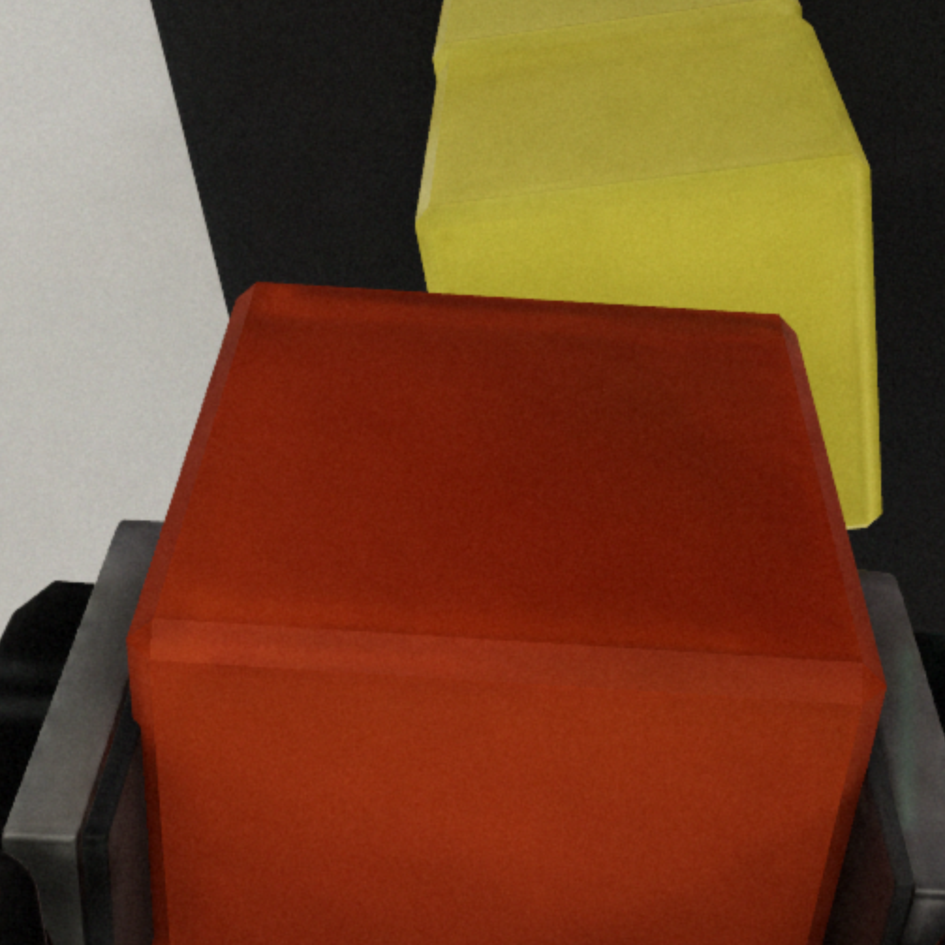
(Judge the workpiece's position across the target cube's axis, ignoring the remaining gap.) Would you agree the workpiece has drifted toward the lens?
Yes
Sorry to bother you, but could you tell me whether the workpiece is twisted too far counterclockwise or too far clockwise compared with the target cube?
Clockwise
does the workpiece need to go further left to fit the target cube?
no
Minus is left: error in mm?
-17 mm
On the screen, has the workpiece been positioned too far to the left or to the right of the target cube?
It has been positioned too far to the left.
